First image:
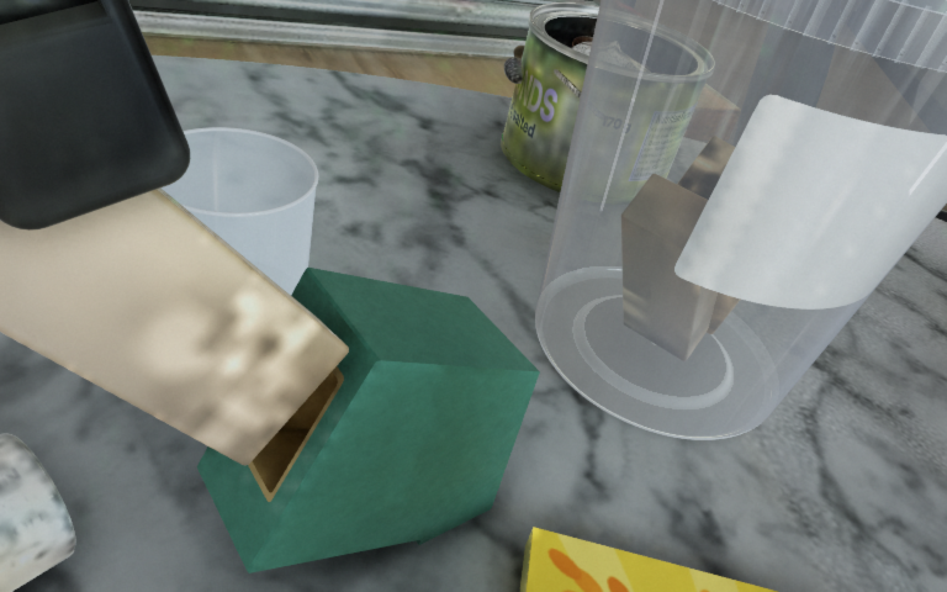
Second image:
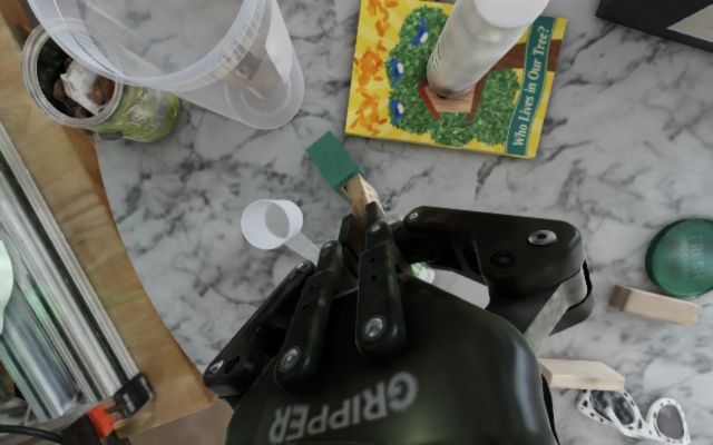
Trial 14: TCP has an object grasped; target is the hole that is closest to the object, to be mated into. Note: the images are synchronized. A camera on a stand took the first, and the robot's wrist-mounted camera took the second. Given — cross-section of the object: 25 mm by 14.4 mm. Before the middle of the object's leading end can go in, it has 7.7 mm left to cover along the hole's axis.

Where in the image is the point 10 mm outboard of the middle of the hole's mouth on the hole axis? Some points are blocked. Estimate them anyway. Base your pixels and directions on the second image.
[360, 196]

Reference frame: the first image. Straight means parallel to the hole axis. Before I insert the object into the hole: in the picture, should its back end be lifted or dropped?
Dropped

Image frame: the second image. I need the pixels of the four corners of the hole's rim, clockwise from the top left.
[341, 188], [357, 175], [365, 187], [351, 198]

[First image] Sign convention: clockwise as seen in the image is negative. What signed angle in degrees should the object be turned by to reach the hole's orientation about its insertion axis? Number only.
-11

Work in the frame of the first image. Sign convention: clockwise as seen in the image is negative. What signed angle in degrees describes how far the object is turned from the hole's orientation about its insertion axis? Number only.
11

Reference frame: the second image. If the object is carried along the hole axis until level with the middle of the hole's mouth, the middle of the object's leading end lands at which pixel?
[355, 180]

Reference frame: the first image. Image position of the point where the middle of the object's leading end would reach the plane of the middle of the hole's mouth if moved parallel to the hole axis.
[320, 389]

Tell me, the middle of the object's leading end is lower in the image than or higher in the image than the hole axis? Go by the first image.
higher

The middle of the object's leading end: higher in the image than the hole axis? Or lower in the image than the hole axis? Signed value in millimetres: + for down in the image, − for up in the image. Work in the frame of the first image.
-3.4

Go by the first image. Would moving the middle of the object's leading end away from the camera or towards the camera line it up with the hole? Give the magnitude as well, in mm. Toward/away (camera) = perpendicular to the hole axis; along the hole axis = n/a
away, 10.3 mm

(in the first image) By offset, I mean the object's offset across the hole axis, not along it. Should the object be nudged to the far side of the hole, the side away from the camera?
Yes

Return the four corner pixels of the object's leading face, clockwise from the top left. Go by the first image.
[315, 316], [352, 350], [247, 469], [218, 423]

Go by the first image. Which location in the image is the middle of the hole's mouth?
[283, 407]

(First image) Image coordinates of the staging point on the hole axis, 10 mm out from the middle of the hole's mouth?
[235, 407]

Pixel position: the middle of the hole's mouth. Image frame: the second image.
[354, 188]

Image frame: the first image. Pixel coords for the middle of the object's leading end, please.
[283, 388]

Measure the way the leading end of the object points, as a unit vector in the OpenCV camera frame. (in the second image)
[-0.19, -0.73, 0.66]

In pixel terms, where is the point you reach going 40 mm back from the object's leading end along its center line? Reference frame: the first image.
[80, 248]

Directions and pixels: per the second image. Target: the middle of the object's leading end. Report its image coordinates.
[360, 186]

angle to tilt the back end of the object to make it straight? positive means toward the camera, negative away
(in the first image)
-6°

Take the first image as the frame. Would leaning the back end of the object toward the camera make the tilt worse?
Yes

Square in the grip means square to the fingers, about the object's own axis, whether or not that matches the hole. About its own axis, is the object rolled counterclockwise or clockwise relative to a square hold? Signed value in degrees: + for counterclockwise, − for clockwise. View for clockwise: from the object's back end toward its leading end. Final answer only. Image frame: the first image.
8

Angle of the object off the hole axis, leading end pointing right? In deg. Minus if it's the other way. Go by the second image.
13

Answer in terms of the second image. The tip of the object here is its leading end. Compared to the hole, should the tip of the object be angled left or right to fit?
Left.
